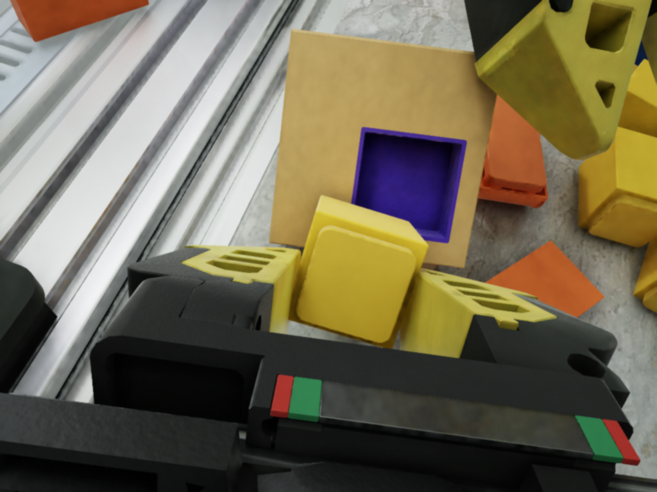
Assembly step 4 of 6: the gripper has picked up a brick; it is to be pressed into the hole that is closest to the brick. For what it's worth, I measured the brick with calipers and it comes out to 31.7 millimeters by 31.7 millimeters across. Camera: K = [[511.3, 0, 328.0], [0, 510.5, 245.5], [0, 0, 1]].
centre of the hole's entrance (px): (406, 186)
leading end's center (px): (351, 251)
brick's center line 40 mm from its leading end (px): (355, 284)
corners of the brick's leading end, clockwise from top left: (320, 194), (410, 221), (381, 306), (294, 280)
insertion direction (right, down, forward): [0.04, -0.21, 0.98]
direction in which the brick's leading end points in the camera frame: [0.02, -0.21, 0.98]
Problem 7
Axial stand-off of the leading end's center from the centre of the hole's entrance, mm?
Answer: Hard to tell from nearly end-on: about 0 to 14 mm. A side view would settle it.
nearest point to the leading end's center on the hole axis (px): (406, 187)
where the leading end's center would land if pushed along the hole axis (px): (351, 250)
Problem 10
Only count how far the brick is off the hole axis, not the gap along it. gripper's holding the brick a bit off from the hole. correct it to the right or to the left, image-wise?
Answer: to the right
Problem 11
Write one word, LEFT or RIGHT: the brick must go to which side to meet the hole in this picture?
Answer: RIGHT
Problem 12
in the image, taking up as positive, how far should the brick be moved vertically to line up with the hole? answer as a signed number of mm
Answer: +22.4 mm
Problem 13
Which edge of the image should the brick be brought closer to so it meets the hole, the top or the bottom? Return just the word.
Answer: top
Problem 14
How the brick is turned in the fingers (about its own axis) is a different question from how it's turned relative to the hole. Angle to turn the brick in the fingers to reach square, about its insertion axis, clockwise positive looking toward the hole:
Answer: -9°
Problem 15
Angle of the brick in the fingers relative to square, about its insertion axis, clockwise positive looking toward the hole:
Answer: +9°
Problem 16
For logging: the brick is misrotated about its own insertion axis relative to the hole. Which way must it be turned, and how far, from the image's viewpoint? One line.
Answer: counterclockwise 10 degrees
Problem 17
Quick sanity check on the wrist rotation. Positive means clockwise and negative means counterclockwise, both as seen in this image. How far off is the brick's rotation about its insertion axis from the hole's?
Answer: 10°
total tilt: 1 degree
